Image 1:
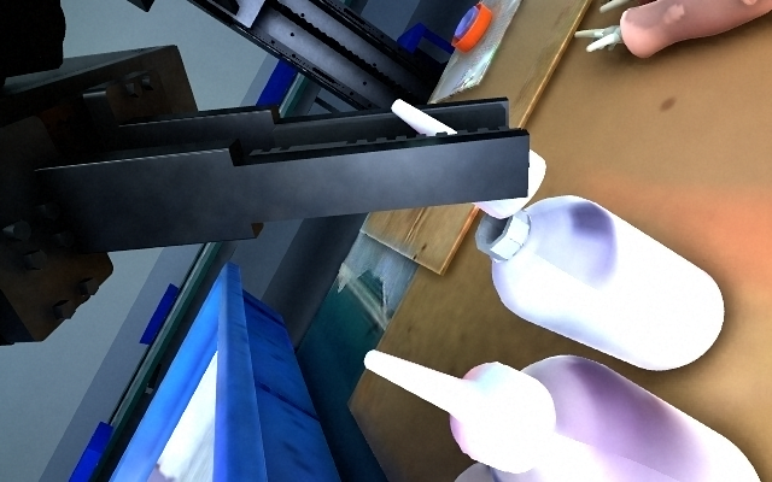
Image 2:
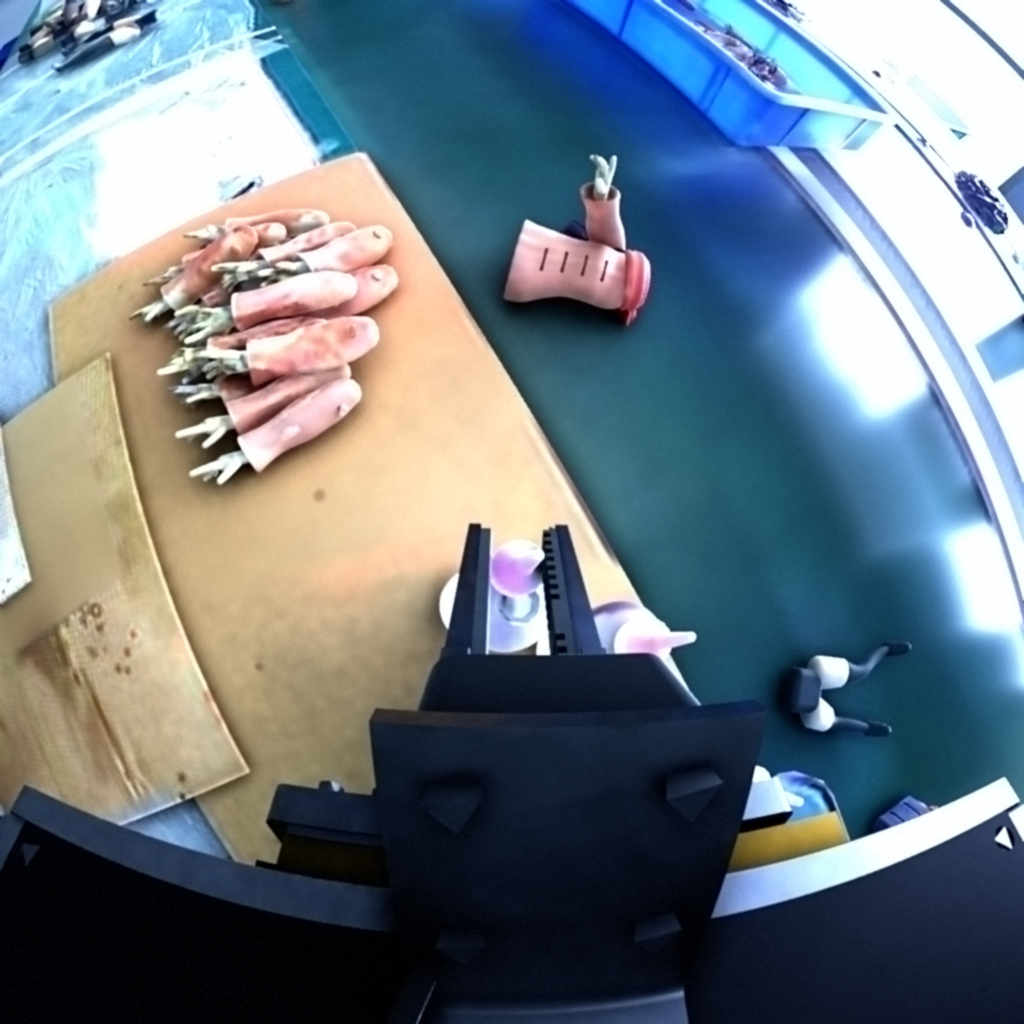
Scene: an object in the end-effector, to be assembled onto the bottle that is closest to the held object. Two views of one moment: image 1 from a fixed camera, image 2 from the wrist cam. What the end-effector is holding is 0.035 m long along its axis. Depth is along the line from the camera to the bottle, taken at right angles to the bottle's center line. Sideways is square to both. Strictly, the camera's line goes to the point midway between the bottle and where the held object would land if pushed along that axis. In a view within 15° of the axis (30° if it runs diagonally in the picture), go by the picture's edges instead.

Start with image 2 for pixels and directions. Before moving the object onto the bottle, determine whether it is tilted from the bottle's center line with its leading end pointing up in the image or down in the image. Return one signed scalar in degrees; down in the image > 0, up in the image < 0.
1
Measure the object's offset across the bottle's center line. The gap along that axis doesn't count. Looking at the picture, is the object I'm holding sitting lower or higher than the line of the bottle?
higher
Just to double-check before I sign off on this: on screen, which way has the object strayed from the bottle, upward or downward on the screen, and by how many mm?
Upward, 10 mm
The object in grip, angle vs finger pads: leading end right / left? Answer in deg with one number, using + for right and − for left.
-8
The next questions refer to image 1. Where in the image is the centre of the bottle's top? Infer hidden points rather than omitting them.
(493, 225)
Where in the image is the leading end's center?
(519, 189)
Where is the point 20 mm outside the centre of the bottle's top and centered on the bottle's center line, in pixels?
(424, 184)
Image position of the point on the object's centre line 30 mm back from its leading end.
(414, 116)
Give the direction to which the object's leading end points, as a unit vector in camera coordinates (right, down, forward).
[0.82, 0.46, 0.35]
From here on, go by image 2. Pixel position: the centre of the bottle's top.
(520, 602)
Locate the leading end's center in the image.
(514, 570)
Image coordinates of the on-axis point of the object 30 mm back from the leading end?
(533, 557)
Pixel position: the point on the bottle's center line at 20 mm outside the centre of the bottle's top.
(534, 600)
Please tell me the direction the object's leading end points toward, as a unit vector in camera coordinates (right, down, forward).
[-0.16, 0.23, 0.96]
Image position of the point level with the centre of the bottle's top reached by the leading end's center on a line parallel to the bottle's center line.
(514, 570)
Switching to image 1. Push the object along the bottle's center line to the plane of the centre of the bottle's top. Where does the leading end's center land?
(520, 189)
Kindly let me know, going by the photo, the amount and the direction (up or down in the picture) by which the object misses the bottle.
Up, 10 mm
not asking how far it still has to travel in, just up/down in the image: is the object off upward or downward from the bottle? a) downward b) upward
b
